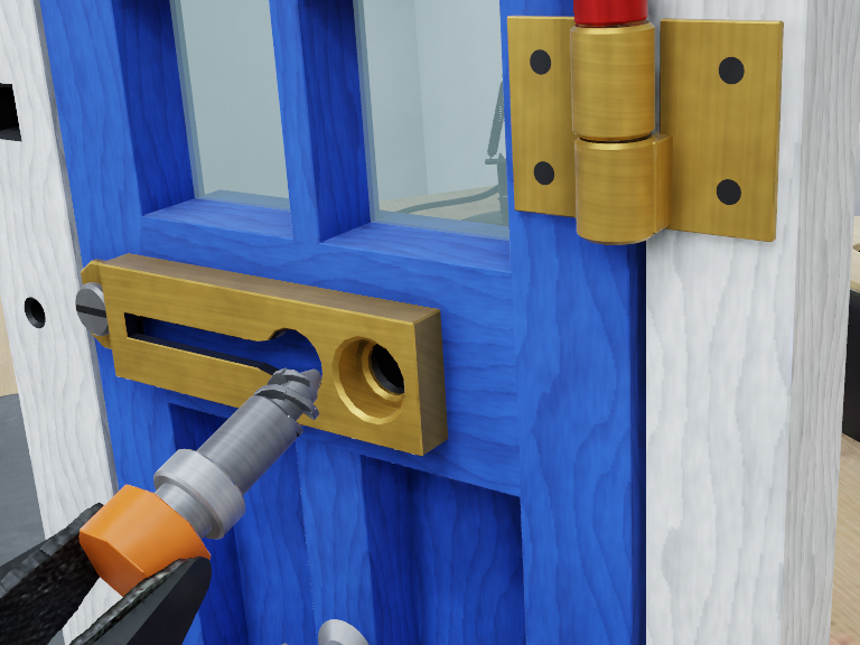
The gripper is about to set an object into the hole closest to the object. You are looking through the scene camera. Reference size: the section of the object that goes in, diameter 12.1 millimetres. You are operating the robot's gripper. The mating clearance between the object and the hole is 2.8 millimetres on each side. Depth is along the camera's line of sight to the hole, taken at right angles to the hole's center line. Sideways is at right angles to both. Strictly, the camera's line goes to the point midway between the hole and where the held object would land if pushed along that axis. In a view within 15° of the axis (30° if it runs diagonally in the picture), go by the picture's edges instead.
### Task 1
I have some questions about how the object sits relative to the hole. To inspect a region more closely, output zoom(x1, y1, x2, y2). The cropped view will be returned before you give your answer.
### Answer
zoom(120, 260, 460, 600)
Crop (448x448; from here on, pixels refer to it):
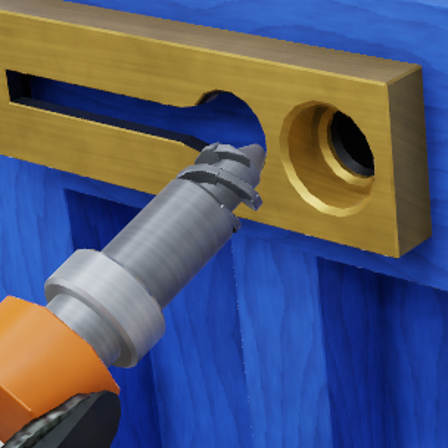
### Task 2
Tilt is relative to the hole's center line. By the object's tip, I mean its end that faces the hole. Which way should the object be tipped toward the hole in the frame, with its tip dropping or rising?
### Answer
dropping
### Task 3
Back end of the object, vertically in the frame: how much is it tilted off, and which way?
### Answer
15.9°, down
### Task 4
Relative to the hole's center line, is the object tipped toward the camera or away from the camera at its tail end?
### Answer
away
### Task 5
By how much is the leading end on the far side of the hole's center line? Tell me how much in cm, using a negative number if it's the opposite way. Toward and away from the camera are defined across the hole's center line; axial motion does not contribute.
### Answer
-0.7
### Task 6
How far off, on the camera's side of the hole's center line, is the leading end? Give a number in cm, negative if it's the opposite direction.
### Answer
0.7
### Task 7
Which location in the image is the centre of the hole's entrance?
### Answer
(328, 158)
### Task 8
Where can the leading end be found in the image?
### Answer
(260, 148)
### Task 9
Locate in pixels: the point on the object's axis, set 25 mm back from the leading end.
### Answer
(150, 261)
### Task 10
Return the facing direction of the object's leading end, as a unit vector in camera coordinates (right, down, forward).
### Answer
[0.58, -0.62, 0.53]
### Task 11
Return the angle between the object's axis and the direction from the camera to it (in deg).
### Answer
62.8
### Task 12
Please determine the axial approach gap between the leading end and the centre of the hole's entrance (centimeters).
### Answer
1.8
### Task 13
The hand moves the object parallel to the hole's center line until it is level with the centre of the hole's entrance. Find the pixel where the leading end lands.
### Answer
(335, 109)
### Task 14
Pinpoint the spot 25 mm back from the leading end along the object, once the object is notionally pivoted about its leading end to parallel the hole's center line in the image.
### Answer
(143, 209)
